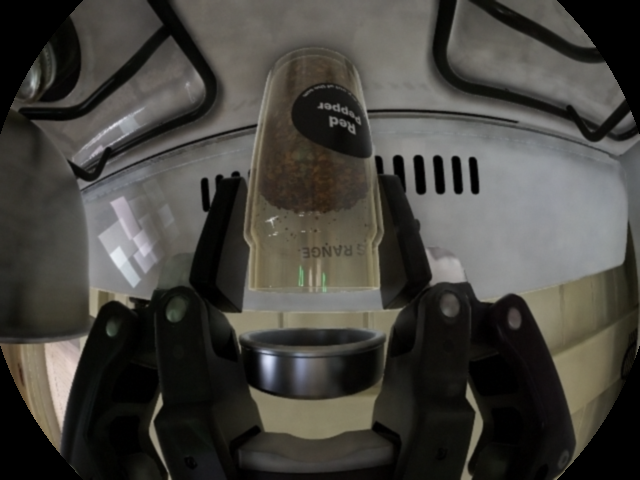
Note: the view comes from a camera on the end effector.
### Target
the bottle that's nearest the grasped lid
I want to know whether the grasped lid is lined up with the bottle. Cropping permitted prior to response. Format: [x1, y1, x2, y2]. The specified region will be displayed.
[140, 240, 380, 480]
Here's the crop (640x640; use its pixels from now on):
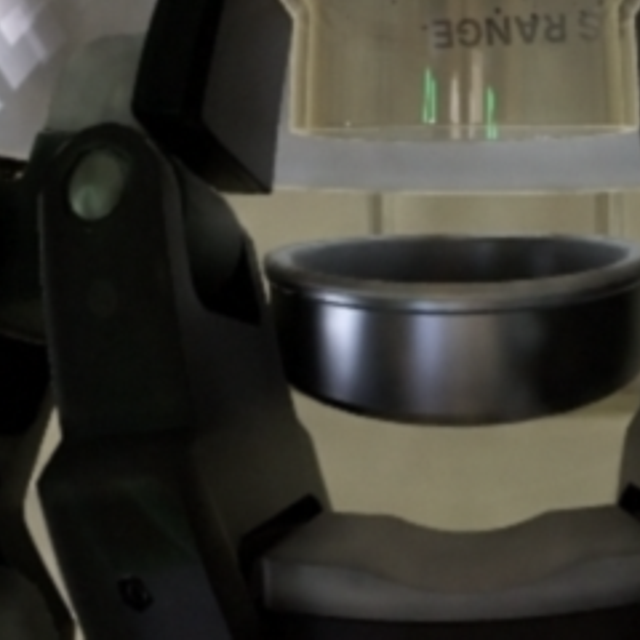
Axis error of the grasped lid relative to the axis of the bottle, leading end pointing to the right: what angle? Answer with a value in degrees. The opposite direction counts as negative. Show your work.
Leading end at [459, 251]
10 mm back along its center line: [461, 331]
If it were straight, that would be at [460, 331]
The difference has a component of 0.3 px to the right
At about 8.39 px/mm, that's 0.3 / 8.39 = 0.0 mm
Its back end leans asin(0.0 / 10) = 0° that way
Answer: 0
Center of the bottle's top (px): [465, 136]
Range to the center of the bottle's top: 7.0 cm
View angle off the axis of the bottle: 88°
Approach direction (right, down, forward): [-0.02, -0.97, 0.26]
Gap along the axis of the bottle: 13.8 mm
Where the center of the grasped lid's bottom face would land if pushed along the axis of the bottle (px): [458, 138]
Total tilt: 1°
